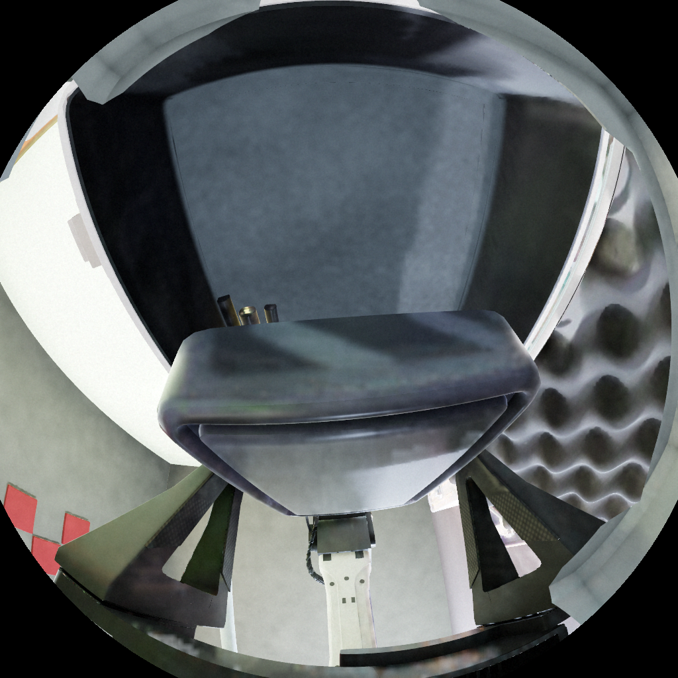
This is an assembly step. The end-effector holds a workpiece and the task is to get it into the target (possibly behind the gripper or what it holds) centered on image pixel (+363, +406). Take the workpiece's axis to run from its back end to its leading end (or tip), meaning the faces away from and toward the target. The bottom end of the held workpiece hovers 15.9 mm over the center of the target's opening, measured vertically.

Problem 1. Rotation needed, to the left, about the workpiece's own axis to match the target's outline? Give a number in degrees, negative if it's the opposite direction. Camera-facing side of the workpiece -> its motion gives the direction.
1
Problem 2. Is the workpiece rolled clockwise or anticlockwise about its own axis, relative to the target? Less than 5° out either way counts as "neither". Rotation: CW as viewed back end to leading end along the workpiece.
neither
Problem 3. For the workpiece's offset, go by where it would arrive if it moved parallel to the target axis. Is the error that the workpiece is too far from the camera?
Yes
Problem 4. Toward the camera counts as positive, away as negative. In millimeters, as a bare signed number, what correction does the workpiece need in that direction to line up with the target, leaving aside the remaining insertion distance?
7.4
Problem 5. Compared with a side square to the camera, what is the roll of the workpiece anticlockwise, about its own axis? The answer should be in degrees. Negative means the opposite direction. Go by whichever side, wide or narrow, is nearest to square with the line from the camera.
-3
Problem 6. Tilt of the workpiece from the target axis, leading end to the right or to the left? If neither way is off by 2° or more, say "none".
none
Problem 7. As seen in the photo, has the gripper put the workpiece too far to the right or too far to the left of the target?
It has put it too far to the left.
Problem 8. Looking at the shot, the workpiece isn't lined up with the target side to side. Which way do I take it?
Right
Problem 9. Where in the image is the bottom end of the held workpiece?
(348, 449)
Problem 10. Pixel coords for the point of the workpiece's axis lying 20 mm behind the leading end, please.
(354, 494)
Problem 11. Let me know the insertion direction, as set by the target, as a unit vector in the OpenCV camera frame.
[-0.09, -0.71, 0.70]
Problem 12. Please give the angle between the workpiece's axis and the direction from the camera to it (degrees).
70°
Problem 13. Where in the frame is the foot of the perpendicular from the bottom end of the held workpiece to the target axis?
(369, 440)
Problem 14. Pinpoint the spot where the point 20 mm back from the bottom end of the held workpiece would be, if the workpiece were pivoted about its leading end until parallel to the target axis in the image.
(354, 494)
